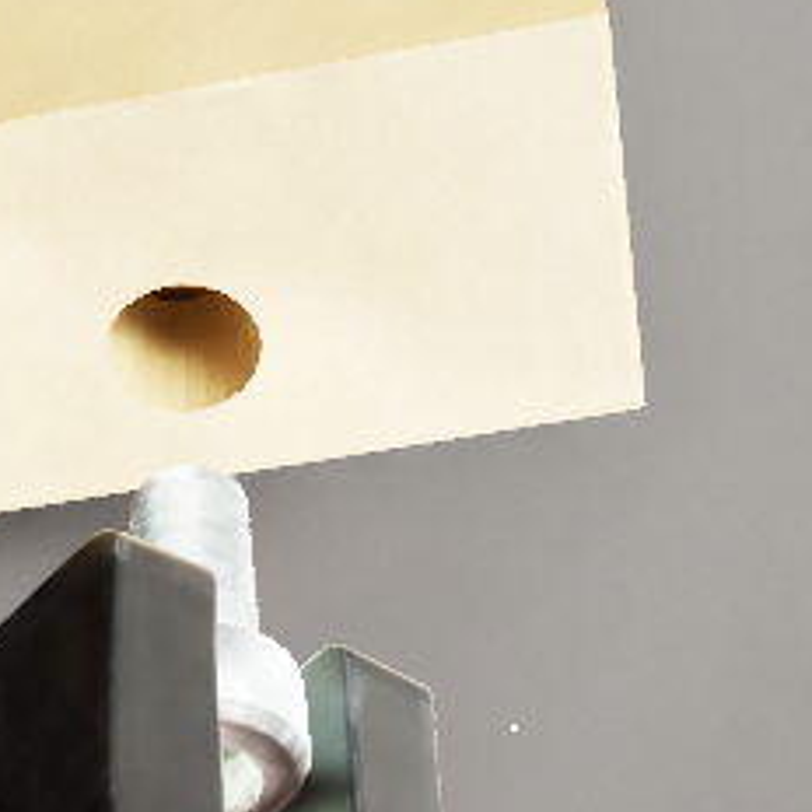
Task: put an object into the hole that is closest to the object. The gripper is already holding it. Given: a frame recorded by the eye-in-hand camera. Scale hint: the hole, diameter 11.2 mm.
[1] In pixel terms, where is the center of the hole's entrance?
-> (183, 349)
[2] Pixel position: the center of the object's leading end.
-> (189, 510)
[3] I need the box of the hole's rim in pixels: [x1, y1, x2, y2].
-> [104, 284, 262, 412]
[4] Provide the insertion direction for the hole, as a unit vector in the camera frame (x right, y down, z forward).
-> [-0.01, -0.66, 0.75]
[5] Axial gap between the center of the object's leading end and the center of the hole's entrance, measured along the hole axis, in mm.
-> 21.9 mm
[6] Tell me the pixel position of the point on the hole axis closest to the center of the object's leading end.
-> (193, 550)
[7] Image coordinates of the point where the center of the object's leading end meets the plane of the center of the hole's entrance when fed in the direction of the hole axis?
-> (178, 309)
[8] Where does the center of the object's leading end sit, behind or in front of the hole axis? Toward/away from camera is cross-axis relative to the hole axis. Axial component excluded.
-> In front
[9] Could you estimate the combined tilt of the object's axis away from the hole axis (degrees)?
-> 2
